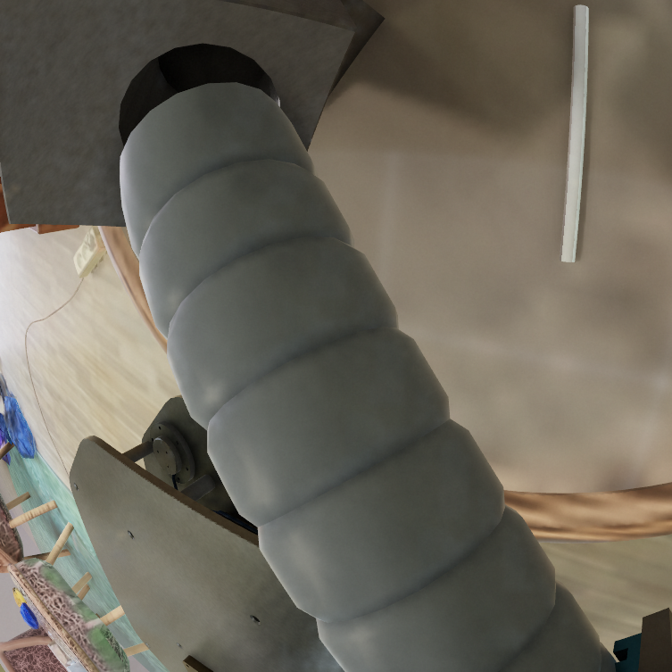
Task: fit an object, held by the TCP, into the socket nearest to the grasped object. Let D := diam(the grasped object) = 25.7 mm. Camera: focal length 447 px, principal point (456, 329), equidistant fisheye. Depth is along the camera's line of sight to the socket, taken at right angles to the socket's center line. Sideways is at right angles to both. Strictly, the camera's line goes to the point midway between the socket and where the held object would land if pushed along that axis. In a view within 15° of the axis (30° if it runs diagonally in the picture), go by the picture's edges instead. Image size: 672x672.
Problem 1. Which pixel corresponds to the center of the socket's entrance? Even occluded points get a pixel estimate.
(198, 123)
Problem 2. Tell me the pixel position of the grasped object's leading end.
(203, 154)
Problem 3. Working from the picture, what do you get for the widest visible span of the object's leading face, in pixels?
176 px
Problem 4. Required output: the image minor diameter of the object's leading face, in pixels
117 px
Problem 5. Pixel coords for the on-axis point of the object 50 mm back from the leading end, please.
(369, 497)
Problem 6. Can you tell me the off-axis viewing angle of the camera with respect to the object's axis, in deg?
46.7°
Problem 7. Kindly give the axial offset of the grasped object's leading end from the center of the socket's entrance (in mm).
11.6 mm
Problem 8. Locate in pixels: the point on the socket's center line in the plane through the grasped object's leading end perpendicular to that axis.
(191, 161)
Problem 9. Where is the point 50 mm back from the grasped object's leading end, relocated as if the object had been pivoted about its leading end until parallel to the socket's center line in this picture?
(214, 540)
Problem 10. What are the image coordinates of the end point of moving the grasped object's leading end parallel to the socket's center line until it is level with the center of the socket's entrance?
(209, 116)
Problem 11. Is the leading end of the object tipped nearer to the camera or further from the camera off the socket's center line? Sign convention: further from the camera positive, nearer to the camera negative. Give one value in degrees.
-10.5
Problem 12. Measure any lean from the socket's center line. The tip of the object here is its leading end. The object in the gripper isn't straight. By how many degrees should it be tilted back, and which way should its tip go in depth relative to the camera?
10.5°, tip away from the camera
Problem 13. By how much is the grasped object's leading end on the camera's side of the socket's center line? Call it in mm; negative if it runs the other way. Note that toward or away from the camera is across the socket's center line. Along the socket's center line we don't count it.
+1.4
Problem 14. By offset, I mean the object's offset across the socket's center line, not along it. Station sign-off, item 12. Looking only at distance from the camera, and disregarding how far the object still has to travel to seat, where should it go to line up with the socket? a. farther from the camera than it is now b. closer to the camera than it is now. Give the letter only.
a
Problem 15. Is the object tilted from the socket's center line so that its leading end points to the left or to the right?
left
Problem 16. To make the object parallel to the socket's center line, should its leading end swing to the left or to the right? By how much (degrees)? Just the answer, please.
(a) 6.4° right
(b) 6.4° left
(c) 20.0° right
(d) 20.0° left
c
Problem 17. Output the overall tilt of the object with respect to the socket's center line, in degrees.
22.5°
